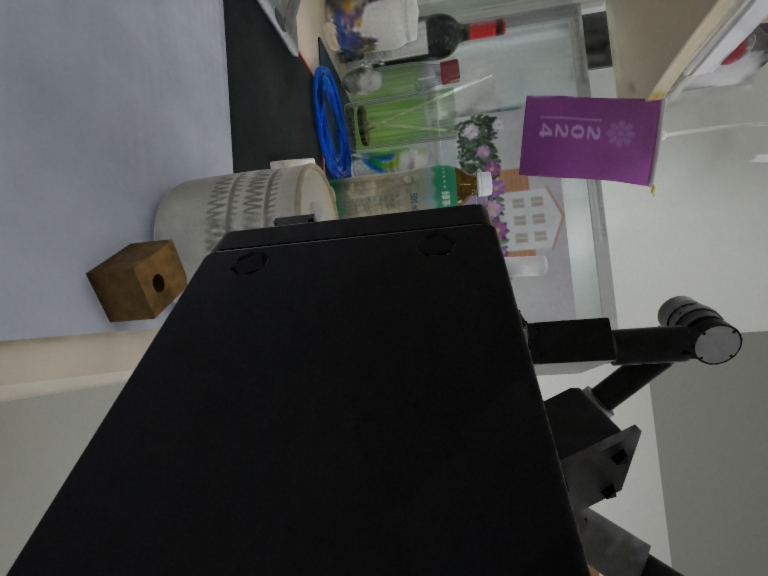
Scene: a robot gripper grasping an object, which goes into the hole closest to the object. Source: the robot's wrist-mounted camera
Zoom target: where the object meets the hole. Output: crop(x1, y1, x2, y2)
crop(130, 230, 230, 330)
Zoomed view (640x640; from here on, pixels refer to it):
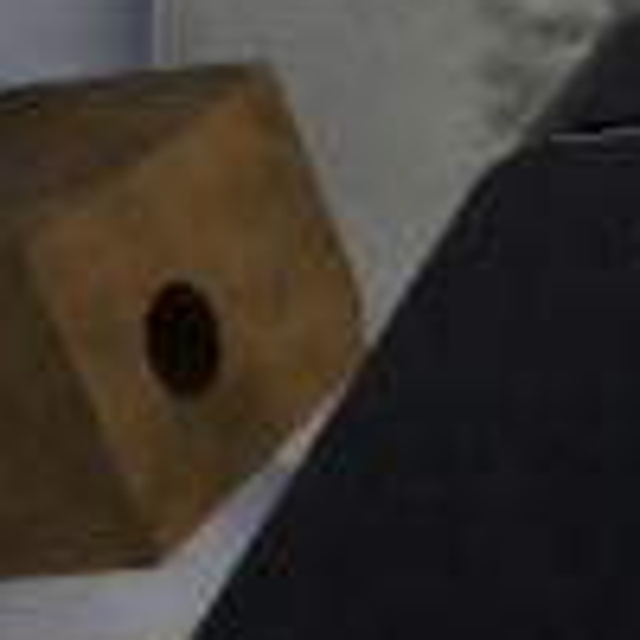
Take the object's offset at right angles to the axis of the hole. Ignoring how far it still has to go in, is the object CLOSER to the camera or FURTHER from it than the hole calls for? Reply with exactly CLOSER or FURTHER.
FURTHER
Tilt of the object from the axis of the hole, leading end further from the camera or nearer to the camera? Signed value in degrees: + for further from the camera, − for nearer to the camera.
3
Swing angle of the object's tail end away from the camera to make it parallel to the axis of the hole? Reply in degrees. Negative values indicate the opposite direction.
3
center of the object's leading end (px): (388, 322)
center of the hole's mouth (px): (184, 340)
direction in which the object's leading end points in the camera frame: [-0.98, 0.03, 0.20]
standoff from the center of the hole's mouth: 14 mm
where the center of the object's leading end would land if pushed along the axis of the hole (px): (208, 339)
